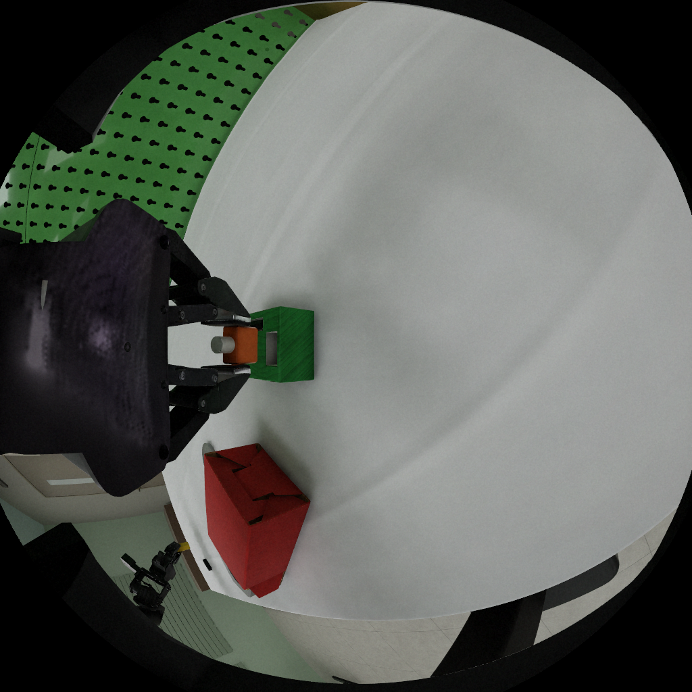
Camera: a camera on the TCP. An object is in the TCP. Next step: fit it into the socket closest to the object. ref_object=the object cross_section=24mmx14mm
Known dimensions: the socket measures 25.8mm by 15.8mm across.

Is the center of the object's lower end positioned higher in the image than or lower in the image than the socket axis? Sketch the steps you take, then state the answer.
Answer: Leading end at (250, 345), socket at (270, 348)
Gap along the axis ≈ 21.9 mm
Pushed straight in, it lands at (276, 345)
Its miss has a component of 2.9 px toward the top of the picture
Scale that way ≈ 1.33 px/mm
Offset = 2.9 / 1.33 = 2.2 mm
=> Higher
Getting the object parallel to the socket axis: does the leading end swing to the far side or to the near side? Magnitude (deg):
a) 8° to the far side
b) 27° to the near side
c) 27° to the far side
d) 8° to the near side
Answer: b
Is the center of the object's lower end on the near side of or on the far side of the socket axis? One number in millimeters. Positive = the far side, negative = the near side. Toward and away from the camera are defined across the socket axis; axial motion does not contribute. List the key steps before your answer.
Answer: Leading end at (250, 345), socket at (270, 348)
Gap along the axis ≈ 21.9 mm
Pushed straight in, it lands at (276, 345)
Its miss has a component of 5.7 px to the near side
Scale that way ≈ 0.72 px/mm
Offset = 5.7 / 0.72 = 7.9 mm
=> -7.9
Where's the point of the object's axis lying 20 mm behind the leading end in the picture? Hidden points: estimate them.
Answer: (233, 344)
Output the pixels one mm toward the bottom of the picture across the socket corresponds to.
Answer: 1.3
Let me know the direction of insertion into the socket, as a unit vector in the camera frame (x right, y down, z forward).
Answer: [0.66, 0.02, 0.75]
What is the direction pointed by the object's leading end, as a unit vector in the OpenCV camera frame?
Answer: [0.24, 0.00, 0.97]
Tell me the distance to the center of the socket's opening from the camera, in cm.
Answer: 20.3 cm
